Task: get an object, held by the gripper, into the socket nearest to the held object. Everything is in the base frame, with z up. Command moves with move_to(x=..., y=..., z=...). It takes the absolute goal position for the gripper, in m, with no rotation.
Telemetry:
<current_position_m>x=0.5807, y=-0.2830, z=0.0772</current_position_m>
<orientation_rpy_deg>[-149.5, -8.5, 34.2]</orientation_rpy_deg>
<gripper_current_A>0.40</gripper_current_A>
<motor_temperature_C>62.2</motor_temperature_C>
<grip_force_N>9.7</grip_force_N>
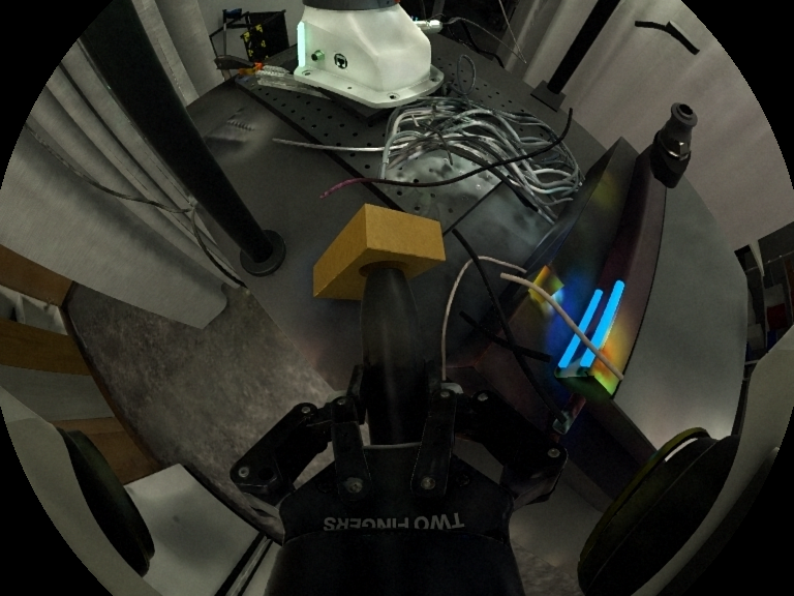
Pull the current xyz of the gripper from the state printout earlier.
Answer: x=0.5807, y=-0.2830, z=0.0772
